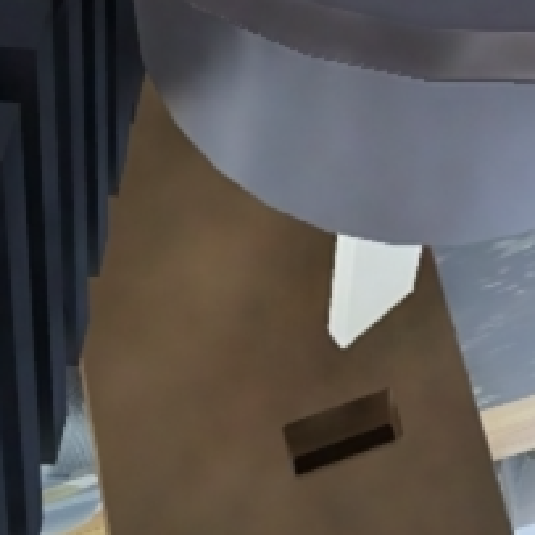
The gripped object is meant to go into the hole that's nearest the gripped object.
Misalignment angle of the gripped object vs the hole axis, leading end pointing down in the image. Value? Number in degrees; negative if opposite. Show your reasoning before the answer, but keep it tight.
Leading end at [371, 309]
50 mm back along its center line: [414, 37]
If it were straight, that would be at [363, 100]
The difference has a component of 65.3 px up in the image
At about 17.8 px/mm, that's 65.3 / 17.8 = 3.7 mm
Its tail end leans asin(3.7 / 50) = 4° that way, so its leading end points down in the image
Final answer: +4

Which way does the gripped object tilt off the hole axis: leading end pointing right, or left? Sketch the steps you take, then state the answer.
Leading end at [371, 309]
50 mm back along its center line: [414, 37]
If it were straight, that would be at [363, 100]
The difference has a component of 47.1 px right
At about 18.09 px/mm, that's 47.1 / 18.09 = 2.6 mm
Its tail end leans asin(2.6 / 50) = 3° that way, so its leading end points left
Final answer: left

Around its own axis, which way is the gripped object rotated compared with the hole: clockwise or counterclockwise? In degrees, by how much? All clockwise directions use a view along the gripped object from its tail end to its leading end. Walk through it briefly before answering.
Across its leading end, its midline runs from [363, 299] to [378, 319]
Matched to the hole, that would run from [367, 297] to [374, 322]
So it's rolled about 22° counterclockwise
Final answer: 22° counterclockwise

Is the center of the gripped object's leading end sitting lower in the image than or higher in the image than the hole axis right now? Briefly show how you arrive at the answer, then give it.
Leading end at [371, 309], hole at [343, 431]
Gap along the axis ≈ 3.6 mm
Pushed straight in, it lands at [371, 319]
Its miss has a component of 112.4 px up in the image
Scale that way ≈ 13.74 px/mm
Offset = 112.4 / 13.74 = 8.2 mm
Final answer: higher

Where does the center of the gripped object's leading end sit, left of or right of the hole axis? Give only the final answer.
right

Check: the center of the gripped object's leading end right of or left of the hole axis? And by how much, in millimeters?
1.7 mm right

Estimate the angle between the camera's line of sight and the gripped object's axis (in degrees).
16
